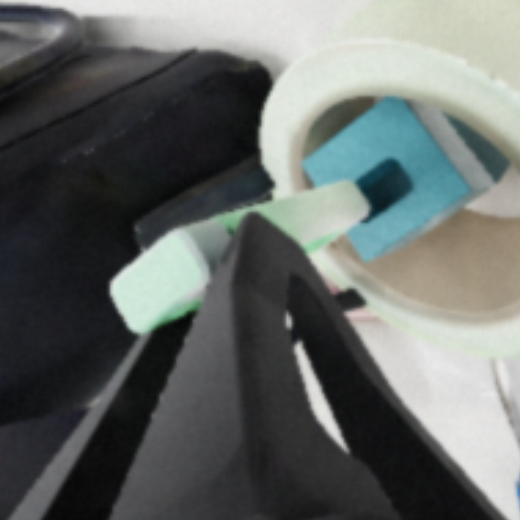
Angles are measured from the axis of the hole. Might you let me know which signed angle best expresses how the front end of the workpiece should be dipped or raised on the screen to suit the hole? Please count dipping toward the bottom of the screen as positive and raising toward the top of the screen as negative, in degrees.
+3°
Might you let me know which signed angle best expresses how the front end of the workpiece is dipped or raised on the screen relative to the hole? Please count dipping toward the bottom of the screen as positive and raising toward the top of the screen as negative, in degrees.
-3°
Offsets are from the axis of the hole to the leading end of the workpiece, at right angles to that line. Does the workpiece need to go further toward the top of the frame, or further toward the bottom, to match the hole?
Further toward the top
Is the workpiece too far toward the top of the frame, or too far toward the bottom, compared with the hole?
Too far toward the bottom
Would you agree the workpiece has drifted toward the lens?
No
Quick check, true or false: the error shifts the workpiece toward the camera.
False
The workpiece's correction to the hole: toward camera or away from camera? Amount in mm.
Toward camera, 5.7 mm.
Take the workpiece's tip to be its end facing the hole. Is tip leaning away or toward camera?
away
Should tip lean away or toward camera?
toward
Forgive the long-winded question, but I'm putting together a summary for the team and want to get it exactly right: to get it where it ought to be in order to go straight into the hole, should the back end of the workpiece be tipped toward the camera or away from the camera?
Away
